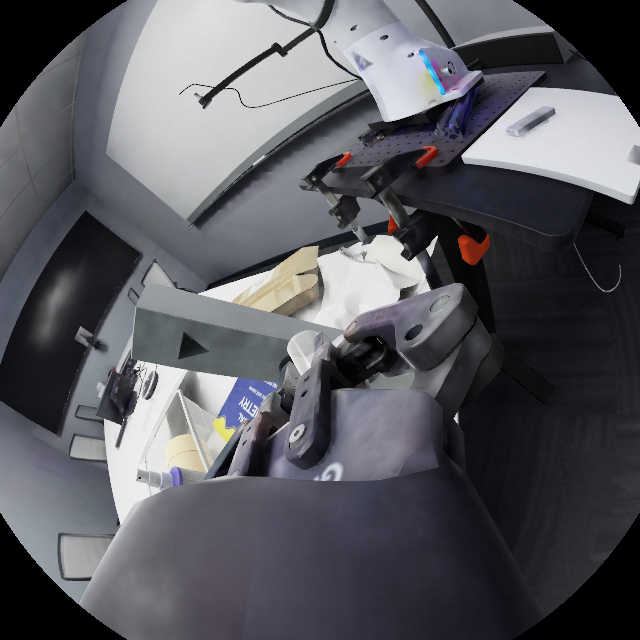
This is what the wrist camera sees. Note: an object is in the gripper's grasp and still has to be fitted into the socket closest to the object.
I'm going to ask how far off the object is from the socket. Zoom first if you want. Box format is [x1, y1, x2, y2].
[230, 260, 380, 410]
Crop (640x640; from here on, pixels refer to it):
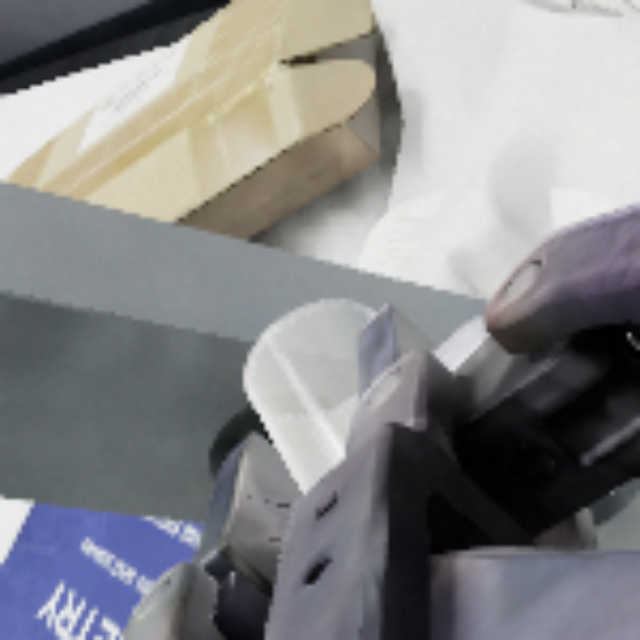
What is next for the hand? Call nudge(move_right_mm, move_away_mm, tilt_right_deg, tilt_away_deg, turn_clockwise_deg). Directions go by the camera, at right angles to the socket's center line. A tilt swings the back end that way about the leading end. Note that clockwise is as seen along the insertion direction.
nudge(-12.1, 18.1, -1, -4, 0)
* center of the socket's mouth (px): x=280, y=451
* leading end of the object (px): x=317, y=361
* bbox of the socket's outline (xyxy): [208, 392, 349, 505]
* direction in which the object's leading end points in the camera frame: [-0.40, -0.55, 0.74]
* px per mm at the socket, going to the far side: 4.1
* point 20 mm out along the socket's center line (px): x=319, y=532
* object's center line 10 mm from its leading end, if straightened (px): x=339, y=400
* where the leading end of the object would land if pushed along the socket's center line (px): x=309, y=346
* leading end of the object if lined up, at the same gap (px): x=287, y=466
